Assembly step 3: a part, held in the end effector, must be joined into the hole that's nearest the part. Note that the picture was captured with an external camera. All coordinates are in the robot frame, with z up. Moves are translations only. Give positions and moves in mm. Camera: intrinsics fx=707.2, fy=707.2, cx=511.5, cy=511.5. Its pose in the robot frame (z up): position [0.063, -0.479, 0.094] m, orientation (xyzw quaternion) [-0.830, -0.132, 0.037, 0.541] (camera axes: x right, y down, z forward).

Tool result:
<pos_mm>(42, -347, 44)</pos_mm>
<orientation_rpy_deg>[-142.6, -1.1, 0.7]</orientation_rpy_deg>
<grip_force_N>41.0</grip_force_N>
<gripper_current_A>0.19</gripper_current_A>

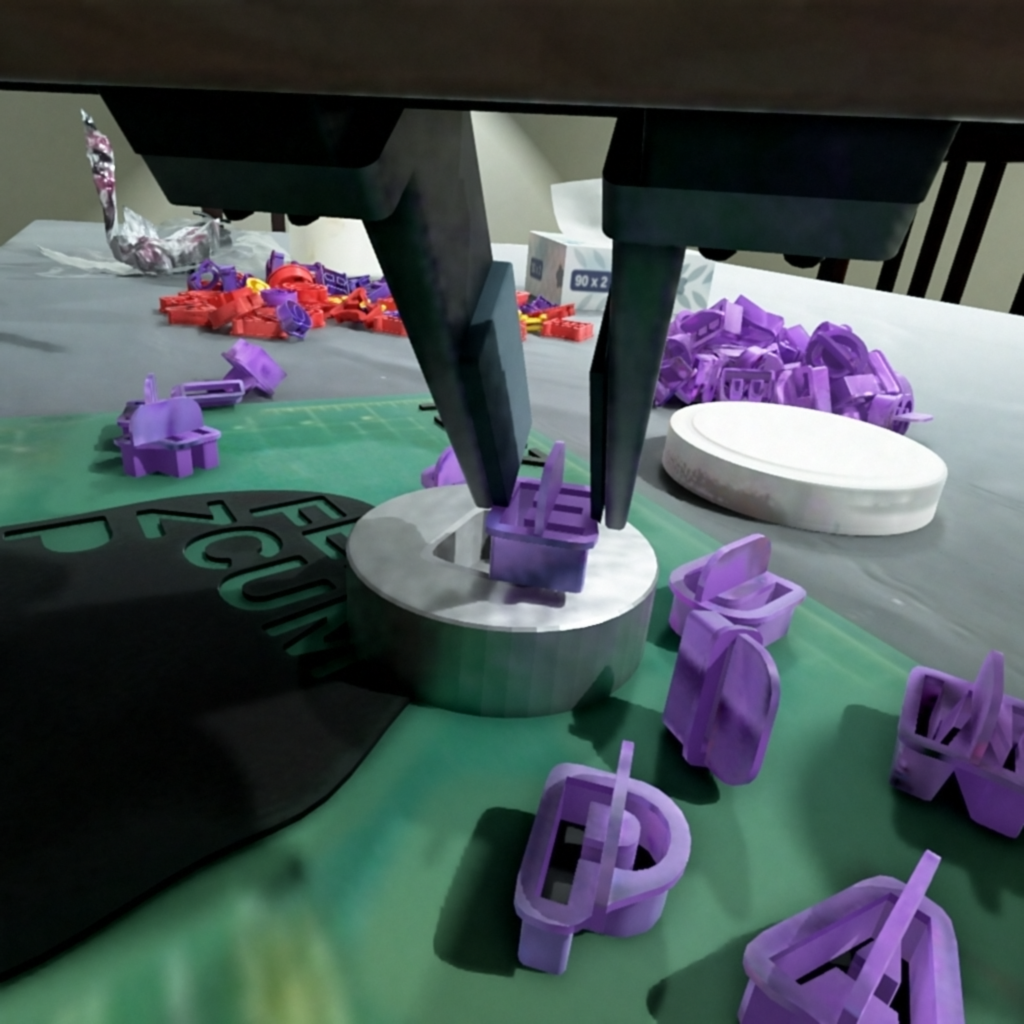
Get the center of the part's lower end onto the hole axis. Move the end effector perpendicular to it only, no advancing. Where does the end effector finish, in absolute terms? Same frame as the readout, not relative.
(31, -336, 44)
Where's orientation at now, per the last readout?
[-142.6, -1.1, 0.7]
